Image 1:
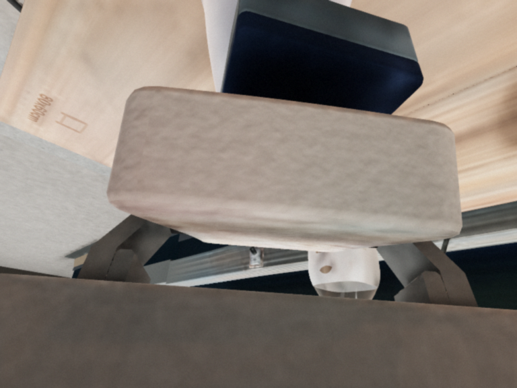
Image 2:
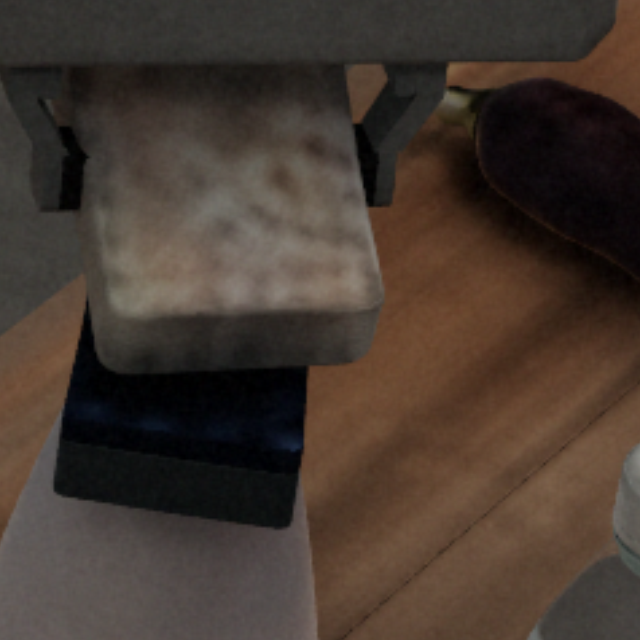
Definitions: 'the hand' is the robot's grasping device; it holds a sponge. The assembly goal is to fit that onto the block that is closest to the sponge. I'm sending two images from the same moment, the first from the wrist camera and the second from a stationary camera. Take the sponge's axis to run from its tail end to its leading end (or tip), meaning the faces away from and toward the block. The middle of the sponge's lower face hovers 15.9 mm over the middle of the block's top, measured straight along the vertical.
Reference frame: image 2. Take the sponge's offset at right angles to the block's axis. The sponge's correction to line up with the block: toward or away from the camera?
Toward
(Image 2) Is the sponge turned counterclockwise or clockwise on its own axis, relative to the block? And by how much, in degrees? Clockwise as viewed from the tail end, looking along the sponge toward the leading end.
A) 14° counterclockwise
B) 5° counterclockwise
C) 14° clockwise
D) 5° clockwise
A
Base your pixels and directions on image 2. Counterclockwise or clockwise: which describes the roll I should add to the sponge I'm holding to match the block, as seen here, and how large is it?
Clockwise, 14°.
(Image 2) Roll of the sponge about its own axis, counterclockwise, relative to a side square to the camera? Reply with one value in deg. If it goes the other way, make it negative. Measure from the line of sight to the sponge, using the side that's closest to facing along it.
18
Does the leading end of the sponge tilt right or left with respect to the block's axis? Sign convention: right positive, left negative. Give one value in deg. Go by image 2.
-3
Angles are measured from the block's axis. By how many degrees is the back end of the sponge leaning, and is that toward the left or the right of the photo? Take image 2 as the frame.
3°, toward the right.
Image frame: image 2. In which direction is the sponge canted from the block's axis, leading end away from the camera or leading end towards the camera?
Away
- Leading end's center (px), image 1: (280, 176)
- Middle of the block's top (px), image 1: (270, 166)
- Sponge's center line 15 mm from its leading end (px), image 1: (278, 213)
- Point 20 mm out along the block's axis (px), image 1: (269, 204)
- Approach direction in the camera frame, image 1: [0.05, -0.89, 0.46]
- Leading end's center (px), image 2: (207, 196)
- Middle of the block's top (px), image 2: (200, 285)
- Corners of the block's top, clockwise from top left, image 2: (102, 127), (332, 159), (303, 451), (61, 418)
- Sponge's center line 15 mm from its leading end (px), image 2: (215, 161)
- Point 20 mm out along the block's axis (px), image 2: (209, 225)
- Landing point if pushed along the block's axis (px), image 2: (200, 244)
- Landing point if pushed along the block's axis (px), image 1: (281, 143)
